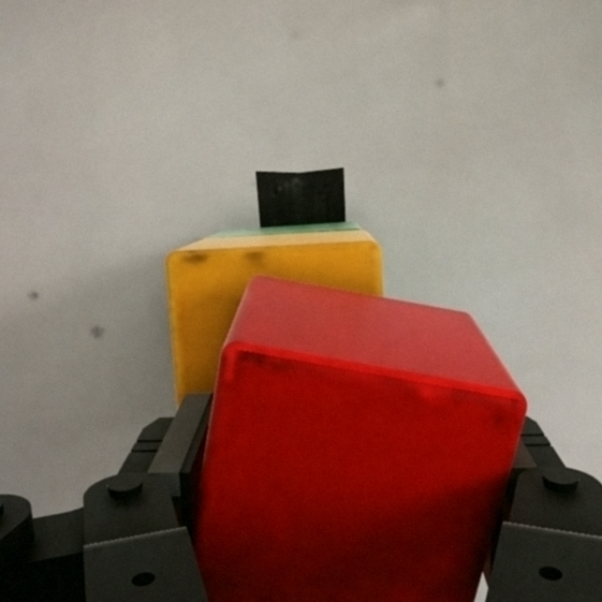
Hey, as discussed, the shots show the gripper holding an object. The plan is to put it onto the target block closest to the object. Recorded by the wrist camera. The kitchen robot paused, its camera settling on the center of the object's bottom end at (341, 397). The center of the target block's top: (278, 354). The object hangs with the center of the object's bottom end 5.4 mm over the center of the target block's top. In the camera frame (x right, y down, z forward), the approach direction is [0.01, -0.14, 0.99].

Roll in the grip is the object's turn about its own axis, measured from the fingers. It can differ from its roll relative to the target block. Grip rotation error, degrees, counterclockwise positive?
-12°
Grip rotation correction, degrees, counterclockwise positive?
+12°
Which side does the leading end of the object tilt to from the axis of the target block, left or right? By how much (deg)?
0°
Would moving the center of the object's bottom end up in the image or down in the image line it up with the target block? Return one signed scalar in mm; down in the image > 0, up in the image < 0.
-8.1
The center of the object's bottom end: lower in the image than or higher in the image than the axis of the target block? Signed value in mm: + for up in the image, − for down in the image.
-8.1
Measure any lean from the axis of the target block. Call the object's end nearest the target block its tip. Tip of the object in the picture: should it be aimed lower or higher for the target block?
lower
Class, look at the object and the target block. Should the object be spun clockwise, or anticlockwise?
anticlockwise
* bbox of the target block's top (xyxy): [163, 242, 389, 461]
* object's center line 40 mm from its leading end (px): (346, 491)
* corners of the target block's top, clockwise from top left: (163, 253), (380, 242), (389, 451), (180, 461)
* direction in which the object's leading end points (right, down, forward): [0.01, -0.26, 0.97]
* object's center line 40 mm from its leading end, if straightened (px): (345, 463)
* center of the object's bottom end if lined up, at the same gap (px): (276, 359)
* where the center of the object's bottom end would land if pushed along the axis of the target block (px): (341, 390)
